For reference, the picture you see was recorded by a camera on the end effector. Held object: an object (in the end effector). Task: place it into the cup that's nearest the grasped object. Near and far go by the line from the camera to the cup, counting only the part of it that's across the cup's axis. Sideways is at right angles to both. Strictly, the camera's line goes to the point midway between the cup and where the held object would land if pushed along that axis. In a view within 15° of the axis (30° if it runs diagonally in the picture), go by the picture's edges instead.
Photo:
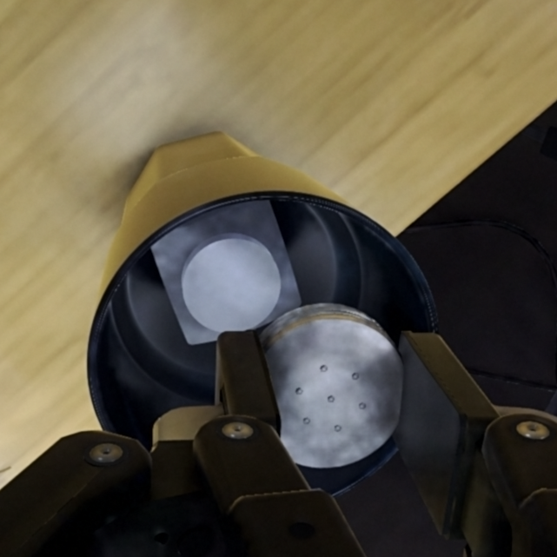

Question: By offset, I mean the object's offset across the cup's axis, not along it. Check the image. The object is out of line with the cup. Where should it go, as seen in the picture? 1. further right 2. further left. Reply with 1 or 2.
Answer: 2

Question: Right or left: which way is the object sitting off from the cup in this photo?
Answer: right

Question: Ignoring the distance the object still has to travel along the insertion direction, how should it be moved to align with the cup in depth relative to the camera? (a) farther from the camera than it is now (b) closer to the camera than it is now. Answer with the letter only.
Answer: a

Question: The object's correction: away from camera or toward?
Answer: Away from the camera.

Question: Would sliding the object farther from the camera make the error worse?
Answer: No

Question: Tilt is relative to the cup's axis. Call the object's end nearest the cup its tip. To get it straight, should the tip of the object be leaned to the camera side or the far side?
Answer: Lean it 6° to the camera side.
